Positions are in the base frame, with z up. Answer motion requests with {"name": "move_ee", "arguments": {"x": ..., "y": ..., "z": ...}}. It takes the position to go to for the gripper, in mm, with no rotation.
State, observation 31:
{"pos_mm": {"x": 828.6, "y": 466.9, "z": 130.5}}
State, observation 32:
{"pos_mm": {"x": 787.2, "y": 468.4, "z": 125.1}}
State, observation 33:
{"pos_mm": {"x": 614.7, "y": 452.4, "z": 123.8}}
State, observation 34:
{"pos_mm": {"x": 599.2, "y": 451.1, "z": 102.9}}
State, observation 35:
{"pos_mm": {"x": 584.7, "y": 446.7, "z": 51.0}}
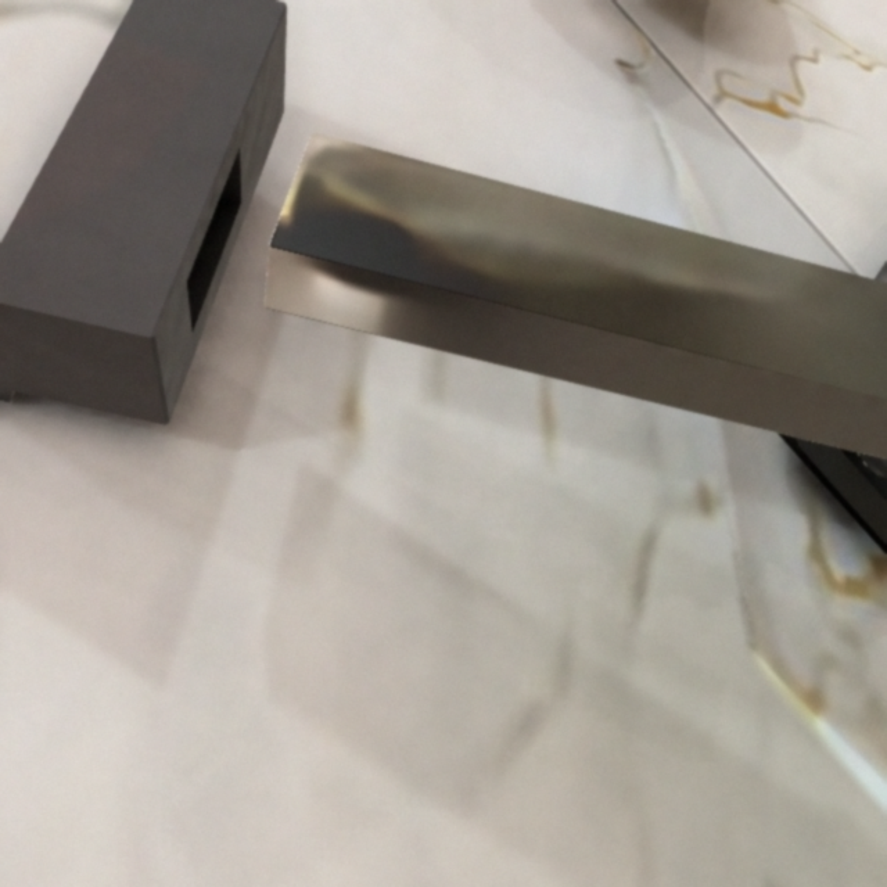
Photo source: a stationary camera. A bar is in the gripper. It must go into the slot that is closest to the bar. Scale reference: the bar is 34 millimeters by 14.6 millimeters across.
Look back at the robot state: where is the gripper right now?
{"x": 584.7, "y": 446.7, "z": 51.0}
